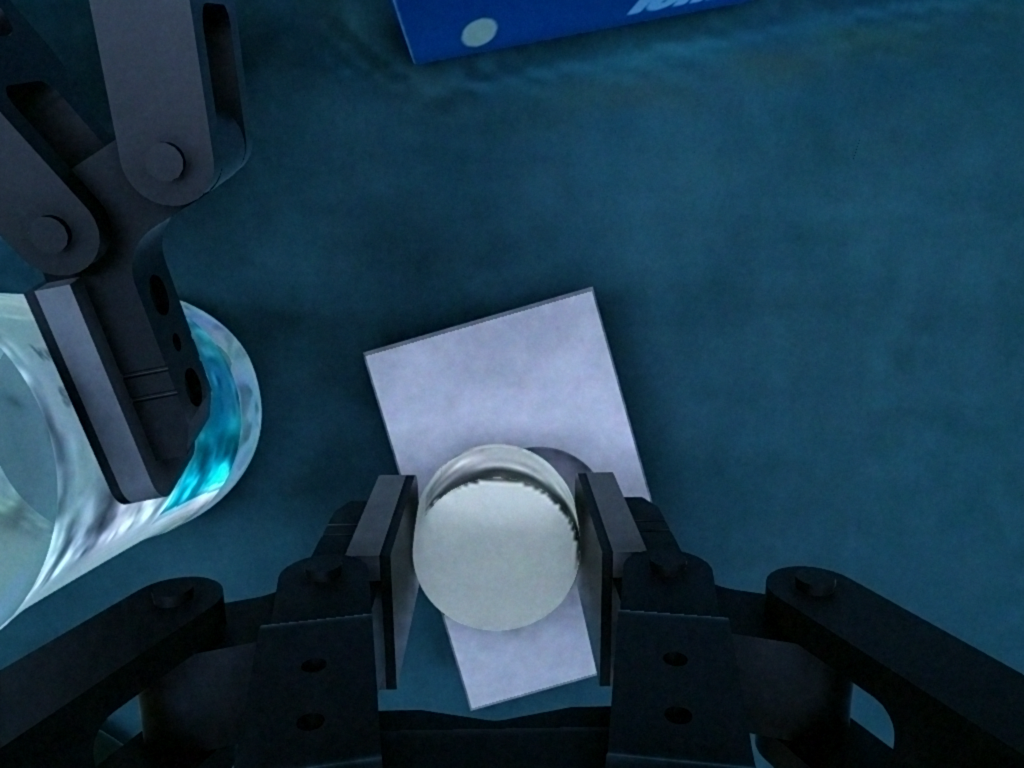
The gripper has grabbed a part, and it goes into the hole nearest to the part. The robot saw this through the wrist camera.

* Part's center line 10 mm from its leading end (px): (496, 536)
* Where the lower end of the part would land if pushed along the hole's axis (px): (497, 485)
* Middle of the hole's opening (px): (538, 516)
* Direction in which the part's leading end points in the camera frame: [-0.02, -0.23, 0.97]
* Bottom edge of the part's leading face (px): (496, 584)
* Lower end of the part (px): (496, 515)
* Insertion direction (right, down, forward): [-0.01, -0.08, 1.00]
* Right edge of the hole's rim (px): (609, 516)
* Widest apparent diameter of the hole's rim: 141 px
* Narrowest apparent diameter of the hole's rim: 138 px
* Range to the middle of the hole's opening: 19.7 cm
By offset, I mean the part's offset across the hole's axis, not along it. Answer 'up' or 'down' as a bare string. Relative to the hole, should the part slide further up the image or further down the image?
down
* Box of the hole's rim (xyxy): [468, 446, 608, 585]
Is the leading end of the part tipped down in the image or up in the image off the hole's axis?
Up
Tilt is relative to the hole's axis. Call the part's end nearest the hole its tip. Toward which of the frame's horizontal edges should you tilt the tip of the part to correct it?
Toward the bottom edge
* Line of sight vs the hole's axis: 14°
